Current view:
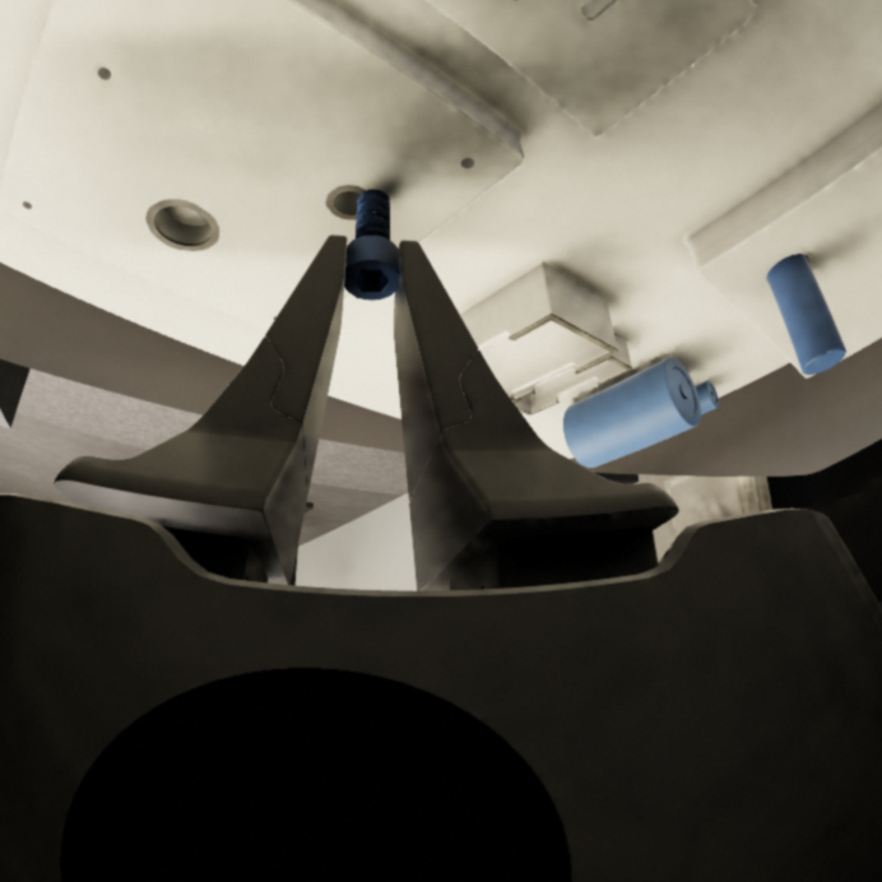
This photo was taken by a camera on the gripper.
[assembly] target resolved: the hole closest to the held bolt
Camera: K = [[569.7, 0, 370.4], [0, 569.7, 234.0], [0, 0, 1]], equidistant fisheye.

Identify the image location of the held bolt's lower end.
x=373, y=200
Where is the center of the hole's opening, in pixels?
x=350, y=203
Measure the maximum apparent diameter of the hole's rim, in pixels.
34
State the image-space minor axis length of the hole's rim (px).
24
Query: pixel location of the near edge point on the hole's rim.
x=351, y=191
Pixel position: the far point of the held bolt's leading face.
x=372, y=213
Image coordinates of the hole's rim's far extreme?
x=350, y=215
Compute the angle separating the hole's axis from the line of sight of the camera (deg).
46
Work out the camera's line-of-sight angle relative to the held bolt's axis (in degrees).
38
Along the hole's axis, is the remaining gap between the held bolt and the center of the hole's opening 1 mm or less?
Yes
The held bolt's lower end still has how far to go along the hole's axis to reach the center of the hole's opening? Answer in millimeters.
1.0 mm
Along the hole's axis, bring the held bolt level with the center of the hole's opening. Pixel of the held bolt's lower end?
x=373, y=197
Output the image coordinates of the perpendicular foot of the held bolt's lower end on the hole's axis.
x=350, y=206
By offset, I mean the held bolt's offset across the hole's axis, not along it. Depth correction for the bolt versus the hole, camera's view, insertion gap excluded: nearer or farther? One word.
farther
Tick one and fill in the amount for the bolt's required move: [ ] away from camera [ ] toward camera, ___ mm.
Away from camera, 2.5 mm
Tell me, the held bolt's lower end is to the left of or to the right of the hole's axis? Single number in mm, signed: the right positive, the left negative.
5.8
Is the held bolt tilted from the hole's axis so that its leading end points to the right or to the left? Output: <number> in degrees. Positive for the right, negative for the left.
0
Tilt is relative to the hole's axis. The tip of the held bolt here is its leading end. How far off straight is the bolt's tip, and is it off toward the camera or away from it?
8°, away from the camera
